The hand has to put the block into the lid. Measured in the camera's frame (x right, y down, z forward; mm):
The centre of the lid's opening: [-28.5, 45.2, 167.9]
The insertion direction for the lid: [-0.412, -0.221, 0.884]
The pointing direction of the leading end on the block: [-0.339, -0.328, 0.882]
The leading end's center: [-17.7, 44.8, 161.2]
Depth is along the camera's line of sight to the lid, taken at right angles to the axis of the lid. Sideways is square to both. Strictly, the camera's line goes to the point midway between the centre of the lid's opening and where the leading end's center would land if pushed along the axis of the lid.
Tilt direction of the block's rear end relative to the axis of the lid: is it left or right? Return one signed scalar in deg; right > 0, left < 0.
-7
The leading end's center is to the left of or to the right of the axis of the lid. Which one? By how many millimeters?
7 mm right
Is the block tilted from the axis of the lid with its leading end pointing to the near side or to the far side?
near side
